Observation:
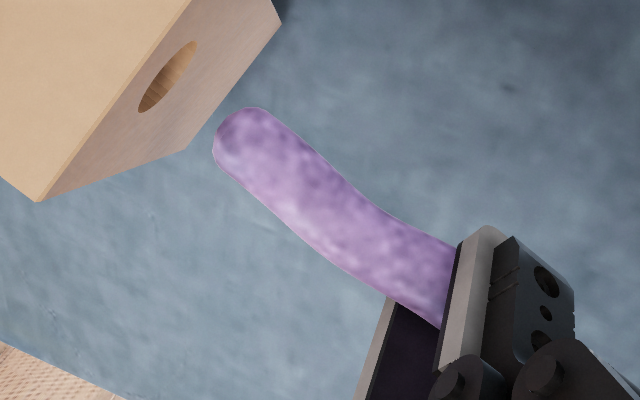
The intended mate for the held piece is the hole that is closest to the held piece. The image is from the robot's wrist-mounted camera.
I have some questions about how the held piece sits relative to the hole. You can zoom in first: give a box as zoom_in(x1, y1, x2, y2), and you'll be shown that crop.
zoom_in(140, 0, 530, 390)
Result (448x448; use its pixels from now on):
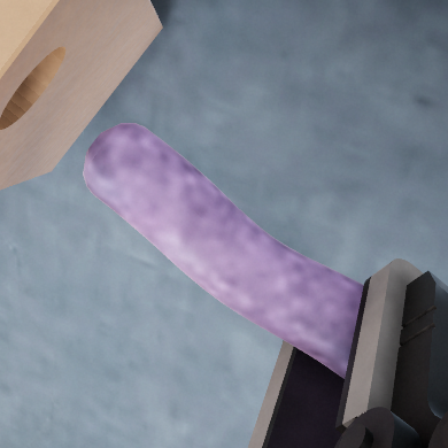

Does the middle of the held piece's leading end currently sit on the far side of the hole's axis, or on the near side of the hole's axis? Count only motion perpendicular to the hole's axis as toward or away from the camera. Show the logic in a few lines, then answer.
Leading end at (95, 139), hole at (32, 88)
Gap along the axis ≈ 12.9 mm
Pushed straight in, it lands at (35, 91)
Its miss has a component of 3.6 px to the far side
Scale that way ≈ 1.26 px/mm
Offset = 3.6 / 1.26 = 2.9 mm
Final answer: Far side

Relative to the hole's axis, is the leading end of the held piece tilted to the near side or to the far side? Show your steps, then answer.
Leading end at (95, 139)
50 mm back along its center line: (308, 316)
If it were straight, that would be at (316, 316)
The difference has a component of 6.1 px to the far side
At about 1.62 px/mm, that's 6.1 / 1.62 = 3.8 mm
Its tail end leans asin(3.8 / 50) = 4° that way, so its leading end points to the near side
Final answer: Near side

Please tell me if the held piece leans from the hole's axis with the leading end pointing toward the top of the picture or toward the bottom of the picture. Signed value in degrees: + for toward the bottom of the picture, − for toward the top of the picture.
-1
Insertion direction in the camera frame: [-0.78, -0.62, -0.10]
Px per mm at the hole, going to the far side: 1.3
